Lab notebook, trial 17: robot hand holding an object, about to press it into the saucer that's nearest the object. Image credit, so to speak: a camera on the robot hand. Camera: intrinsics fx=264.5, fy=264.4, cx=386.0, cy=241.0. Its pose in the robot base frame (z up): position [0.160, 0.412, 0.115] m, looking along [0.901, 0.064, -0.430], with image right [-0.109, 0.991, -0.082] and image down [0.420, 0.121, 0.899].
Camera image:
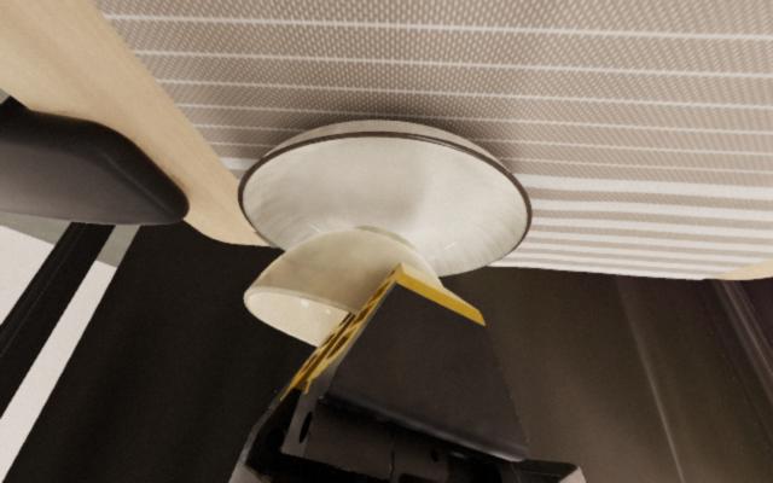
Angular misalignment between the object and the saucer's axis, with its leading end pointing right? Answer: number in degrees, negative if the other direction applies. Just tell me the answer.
13
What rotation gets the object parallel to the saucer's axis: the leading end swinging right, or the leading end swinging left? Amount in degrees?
left, 13 degrees
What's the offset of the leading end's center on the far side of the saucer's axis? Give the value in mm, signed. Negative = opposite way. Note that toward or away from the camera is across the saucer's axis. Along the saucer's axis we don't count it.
9
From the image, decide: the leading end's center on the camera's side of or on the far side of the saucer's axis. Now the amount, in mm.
far side, 9 mm
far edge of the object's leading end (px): (379,268)
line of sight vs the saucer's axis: 63 degrees
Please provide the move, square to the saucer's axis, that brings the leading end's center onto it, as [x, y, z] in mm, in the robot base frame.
[-8.6, -1.0, 0.0]
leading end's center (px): (382,250)
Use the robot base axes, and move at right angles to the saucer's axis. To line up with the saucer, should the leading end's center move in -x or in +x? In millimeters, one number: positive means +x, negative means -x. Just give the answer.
-9
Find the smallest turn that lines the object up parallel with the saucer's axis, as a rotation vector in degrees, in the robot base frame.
[-13, 6, 0]
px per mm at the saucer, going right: 1.5
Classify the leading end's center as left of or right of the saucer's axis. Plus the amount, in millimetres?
right, 1 mm
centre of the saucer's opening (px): (382,235)
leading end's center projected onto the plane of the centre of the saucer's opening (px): (383,241)
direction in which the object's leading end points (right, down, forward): [0.30, -0.79, 0.53]
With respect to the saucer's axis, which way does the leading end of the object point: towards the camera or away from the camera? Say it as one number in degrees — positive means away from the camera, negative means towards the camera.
7
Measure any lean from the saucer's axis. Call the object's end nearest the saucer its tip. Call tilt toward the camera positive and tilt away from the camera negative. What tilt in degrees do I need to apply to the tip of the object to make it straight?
+7°
